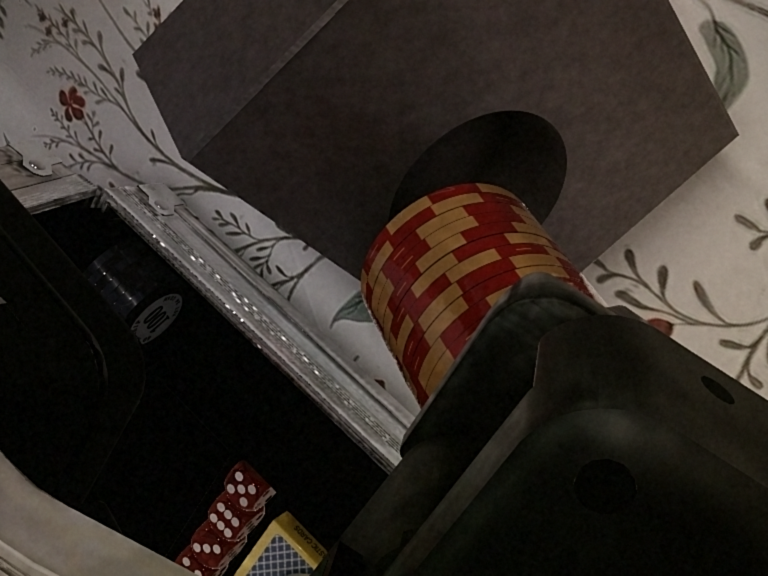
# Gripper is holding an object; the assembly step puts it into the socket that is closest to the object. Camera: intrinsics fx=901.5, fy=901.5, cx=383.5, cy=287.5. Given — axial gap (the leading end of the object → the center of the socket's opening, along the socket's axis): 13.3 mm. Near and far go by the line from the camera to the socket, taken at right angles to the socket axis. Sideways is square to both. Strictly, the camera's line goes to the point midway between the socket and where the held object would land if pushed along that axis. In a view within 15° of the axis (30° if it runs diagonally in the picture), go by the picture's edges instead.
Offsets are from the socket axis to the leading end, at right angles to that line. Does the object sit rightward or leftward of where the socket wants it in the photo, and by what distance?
Leftward, 14 mm
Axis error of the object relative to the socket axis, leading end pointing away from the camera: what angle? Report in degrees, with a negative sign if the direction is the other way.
4
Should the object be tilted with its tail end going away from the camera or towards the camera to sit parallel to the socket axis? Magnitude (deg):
Away, 4°
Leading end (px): (448, 262)
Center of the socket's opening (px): (479, 199)
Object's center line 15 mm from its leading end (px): (478, 307)
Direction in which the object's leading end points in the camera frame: [-0.35, -0.62, 0.70]
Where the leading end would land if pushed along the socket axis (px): (421, 225)
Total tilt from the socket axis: 4°
